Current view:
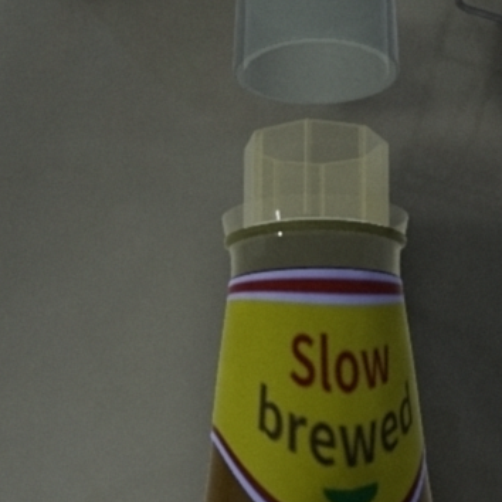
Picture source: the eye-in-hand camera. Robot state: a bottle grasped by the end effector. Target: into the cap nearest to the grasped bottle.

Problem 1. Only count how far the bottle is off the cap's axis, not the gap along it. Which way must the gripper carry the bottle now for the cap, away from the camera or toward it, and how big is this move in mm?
Away from the camera, 3 mm.
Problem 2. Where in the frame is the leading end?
x=315, y=144
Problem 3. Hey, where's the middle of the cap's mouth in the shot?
x=316, y=74
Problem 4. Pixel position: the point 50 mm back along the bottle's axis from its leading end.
x=316, y=403
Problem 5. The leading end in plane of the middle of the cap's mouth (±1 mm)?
no
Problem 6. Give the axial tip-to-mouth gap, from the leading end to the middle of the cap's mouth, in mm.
17 mm
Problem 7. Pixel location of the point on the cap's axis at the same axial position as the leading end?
x=316, y=149
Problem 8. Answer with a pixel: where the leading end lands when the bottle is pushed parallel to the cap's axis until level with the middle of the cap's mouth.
x=314, y=68
